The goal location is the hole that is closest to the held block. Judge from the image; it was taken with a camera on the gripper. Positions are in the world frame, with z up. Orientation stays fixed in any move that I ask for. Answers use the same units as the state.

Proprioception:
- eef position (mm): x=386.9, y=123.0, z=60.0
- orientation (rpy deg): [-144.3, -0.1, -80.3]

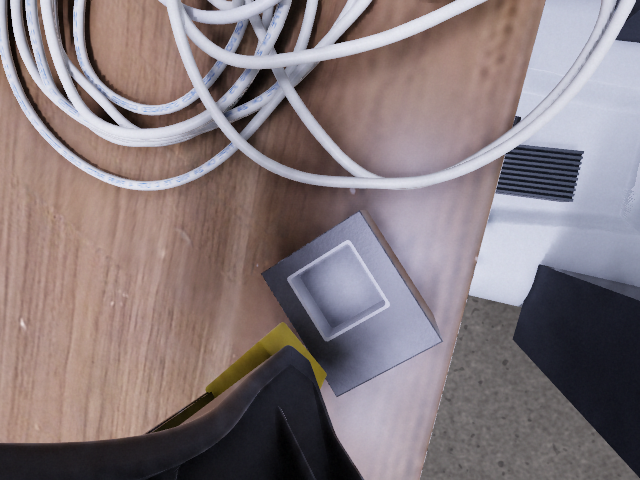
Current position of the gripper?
x=386.9, y=123.0, z=60.0
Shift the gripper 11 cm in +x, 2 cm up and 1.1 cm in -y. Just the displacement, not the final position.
x=110.0, y=-11.0, z=20.0
